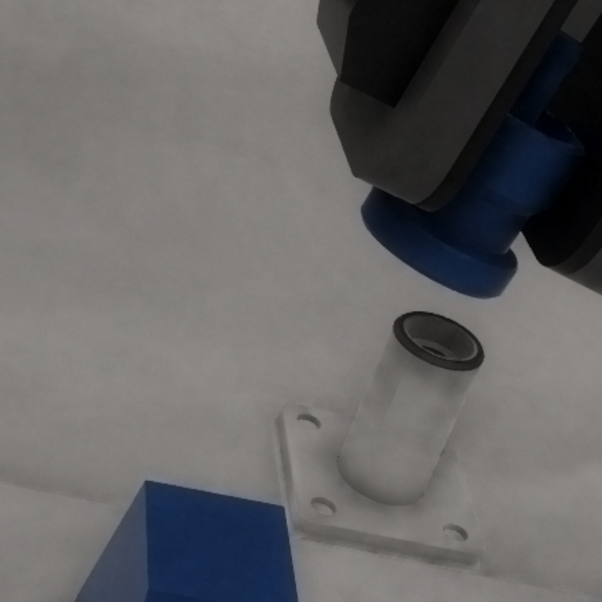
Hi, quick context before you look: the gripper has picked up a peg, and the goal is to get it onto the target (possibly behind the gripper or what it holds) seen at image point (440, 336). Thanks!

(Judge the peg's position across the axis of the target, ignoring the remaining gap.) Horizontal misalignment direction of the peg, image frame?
left
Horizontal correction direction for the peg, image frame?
right
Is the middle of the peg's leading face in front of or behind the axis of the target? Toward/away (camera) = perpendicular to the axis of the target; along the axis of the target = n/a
Behind
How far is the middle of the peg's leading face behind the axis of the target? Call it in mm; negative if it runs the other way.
+2
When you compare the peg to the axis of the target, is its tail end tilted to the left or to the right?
Right
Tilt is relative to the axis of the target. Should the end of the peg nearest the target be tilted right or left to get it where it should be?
right
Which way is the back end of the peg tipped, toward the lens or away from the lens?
Away from the lens
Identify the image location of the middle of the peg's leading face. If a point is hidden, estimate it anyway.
[429, 253]
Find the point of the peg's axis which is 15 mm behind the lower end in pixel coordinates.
[521, 108]
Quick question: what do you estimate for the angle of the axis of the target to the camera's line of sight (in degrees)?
63
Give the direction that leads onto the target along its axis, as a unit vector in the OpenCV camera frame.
[-0.34, 0.84, 0.43]
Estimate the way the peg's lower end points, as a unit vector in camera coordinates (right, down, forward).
[-0.51, 0.82, 0.28]
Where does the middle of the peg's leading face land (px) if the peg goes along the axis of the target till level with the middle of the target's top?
[405, 309]
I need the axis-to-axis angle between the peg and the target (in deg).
13
